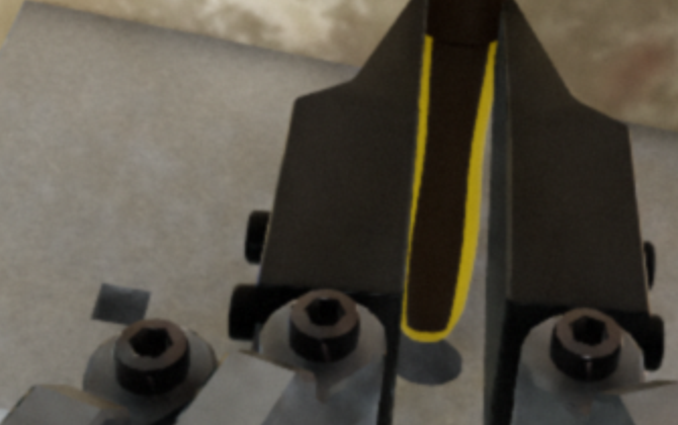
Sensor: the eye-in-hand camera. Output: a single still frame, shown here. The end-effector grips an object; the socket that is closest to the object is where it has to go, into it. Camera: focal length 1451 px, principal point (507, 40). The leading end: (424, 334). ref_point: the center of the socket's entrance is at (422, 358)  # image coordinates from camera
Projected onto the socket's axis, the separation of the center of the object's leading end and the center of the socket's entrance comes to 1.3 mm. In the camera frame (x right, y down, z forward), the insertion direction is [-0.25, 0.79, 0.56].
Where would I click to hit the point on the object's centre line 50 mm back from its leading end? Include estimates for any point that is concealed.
(452, 104)

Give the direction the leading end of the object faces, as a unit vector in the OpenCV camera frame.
[-0.11, 0.73, 0.68]

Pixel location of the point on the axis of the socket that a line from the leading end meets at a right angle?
(424, 352)

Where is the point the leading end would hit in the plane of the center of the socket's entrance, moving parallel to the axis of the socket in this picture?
(423, 340)

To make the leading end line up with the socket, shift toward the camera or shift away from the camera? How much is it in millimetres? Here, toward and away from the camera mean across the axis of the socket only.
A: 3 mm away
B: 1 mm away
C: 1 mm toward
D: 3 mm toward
D

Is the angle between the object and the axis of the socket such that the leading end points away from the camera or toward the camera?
Away

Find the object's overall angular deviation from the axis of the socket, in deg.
11.0°
